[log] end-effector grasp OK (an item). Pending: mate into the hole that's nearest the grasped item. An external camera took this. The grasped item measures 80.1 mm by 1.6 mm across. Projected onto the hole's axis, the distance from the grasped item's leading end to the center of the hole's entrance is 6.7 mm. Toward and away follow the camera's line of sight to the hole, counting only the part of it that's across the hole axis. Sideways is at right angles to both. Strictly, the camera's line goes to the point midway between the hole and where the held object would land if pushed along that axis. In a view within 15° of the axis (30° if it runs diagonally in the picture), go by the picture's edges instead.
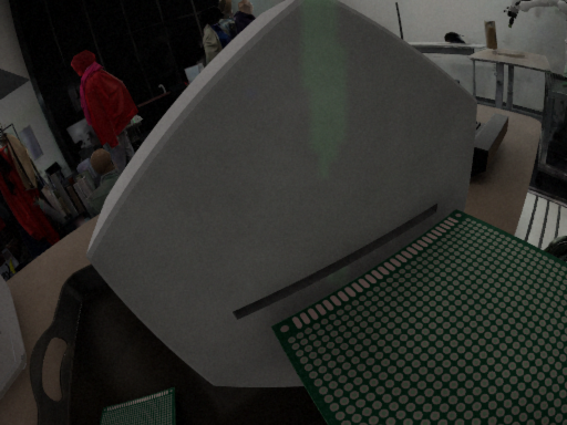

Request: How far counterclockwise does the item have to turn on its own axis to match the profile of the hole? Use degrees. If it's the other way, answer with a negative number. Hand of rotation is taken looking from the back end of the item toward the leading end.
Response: -1
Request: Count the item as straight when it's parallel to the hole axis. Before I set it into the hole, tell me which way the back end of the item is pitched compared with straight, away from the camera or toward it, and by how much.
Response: Toward the camera by 6°
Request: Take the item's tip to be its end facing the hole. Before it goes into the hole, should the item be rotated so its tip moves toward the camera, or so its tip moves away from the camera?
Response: It should be rotated so its tip moves toward the camera.
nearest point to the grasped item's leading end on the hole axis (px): (365, 269)
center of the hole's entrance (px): (353, 257)
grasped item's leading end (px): (382, 263)
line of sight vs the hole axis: 54 deg
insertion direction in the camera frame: [-0.39, -0.46, 0.80]
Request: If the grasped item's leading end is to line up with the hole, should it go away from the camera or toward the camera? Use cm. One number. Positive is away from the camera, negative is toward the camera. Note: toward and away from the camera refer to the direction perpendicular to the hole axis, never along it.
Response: -0.48
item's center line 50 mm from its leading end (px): (510, 360)
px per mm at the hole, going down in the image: 3.1
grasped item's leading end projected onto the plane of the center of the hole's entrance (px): (370, 251)
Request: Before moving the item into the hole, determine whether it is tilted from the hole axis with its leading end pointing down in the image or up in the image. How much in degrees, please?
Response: down, 5 deg
